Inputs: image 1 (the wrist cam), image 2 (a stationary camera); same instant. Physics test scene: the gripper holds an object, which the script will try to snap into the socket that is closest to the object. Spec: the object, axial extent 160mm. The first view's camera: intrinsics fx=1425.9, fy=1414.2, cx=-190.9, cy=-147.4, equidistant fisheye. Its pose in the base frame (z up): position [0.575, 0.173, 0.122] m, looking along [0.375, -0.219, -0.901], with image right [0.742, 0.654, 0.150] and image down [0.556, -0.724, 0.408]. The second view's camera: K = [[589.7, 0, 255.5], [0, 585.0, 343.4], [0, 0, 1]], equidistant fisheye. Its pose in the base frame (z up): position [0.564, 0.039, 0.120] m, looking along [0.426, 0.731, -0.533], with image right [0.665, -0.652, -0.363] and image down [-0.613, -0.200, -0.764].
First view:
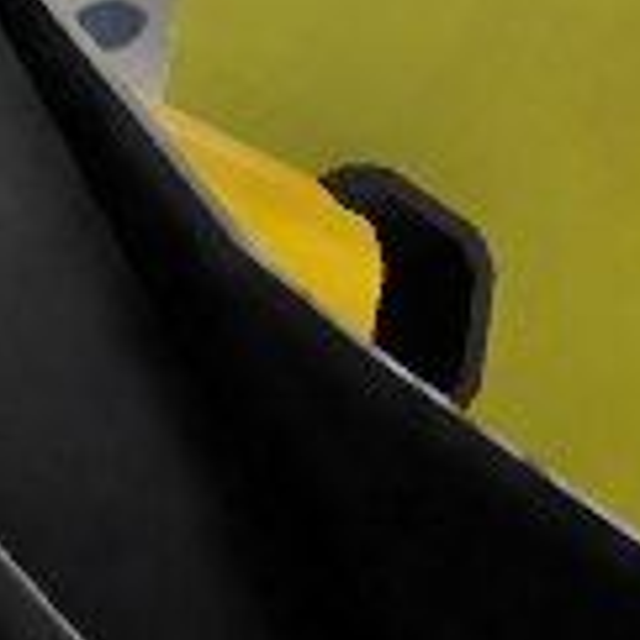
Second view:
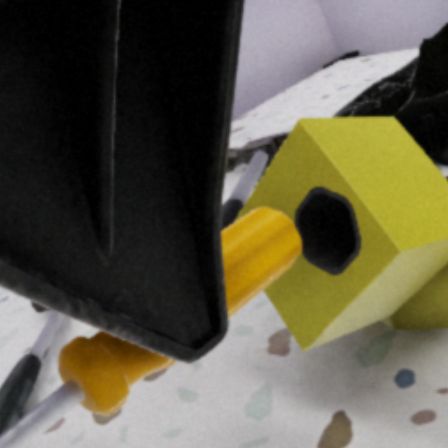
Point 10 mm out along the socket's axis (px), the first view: (302, 307)

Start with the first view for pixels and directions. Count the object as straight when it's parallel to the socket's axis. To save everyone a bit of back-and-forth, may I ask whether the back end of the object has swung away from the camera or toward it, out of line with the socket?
Away

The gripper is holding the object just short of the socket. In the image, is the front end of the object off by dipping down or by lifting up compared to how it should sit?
down

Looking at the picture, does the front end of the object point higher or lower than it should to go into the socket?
lower

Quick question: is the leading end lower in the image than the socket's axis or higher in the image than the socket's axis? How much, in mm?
0 mm
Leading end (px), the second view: (277, 234)
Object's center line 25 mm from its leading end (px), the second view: (215, 281)

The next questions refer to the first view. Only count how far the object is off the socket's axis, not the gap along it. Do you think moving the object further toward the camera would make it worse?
Yes
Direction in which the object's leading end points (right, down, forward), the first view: [0.80, 0.43, 0.43]
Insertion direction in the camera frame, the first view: [0.63, 0.36, 0.68]
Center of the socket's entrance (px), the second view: (326, 231)
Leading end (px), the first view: (289, 308)
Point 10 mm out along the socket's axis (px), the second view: (301, 236)
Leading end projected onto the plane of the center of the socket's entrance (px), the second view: (323, 224)
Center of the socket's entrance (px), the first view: (345, 318)
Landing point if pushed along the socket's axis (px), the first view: (366, 328)
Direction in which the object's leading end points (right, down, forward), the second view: [0.61, -0.56, 0.55]
